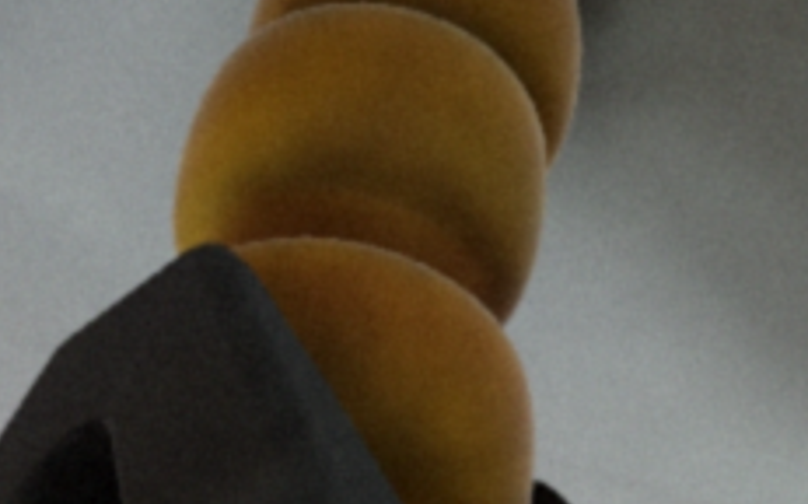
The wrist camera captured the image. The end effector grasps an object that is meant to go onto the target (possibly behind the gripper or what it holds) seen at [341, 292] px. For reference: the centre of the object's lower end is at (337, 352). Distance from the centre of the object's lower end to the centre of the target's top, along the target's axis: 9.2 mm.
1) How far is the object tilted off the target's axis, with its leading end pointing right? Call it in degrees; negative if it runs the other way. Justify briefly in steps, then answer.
Leading end at (337, 352)
10 mm back along its center line: (312, 469)
If it were straight, that would be at (312, 475)
The difference has a component of 1.7 px left
At about 15.15 px/mm, that's 1.7 / 15.15 = 0.1 mm
Its rear end leans asin(0.1 / 10) = 1° that way, so its leading end points right
So: 1

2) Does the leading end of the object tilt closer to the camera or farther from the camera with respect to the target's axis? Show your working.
Leading end at (337, 352)
10 mm back along its center line: (312, 469)
If it were straight, that would be at (312, 475)
The difference has a component of 4.9 px closer to the camera
At about 7.57 px/mm, that's 4.9 / 7.57 = 0.6 mm
Its rear end leans asin(0.6 / 10) = 3° that way, so its leading end points farther from the camera
So: farther

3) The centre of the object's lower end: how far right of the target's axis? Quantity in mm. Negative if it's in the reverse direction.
0.6

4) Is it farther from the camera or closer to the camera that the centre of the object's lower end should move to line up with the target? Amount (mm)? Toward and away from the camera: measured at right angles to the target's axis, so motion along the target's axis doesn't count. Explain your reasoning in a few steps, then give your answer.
Leading end at (337, 352), target at (341, 292)
Gap along the axis ≈ 9.2 mm
Pushed straight on, it lands at (358, 250)
Its miss has a component of 45.0 px closer to the camera
Scale that way ≈ 8.26 px/mm
Offset = 45.0 / 8.26 = 5.4 mm
So: farther, 5.4 mm

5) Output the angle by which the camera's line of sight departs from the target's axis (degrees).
53°

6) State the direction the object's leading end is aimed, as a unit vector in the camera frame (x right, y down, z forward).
[0.18, -0.80, 0.57]

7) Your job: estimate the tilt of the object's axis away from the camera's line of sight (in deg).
52°
